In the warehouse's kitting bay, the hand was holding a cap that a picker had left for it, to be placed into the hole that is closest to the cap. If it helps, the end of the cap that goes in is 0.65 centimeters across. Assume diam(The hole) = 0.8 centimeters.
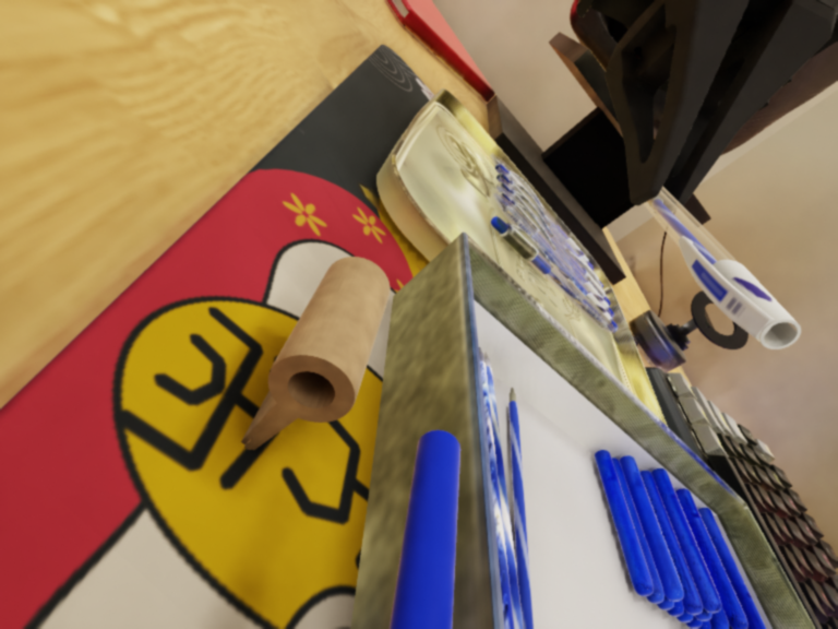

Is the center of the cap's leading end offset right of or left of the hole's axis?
Right
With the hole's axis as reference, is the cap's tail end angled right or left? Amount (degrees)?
0.5 degrees left
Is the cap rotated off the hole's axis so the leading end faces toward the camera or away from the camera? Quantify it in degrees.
3.9 degrees away
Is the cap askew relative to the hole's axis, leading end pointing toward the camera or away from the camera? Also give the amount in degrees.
3.9 degrees away
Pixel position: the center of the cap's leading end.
(439, 445)
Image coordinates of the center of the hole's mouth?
(311, 390)
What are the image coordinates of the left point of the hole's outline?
(287, 384)
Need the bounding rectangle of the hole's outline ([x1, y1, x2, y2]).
[287, 371, 334, 408]
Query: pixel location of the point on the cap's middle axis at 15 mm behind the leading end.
(430, 530)
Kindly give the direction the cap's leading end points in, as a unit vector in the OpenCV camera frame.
[0.11, -0.48, 0.87]
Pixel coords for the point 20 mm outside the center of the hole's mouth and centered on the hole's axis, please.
(266, 491)
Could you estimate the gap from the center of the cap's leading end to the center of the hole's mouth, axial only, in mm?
7
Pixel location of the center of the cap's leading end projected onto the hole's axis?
(297, 422)
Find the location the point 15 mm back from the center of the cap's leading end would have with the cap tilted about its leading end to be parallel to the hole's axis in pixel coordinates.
(429, 535)
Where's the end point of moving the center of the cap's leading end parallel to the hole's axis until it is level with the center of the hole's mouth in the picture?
(442, 411)
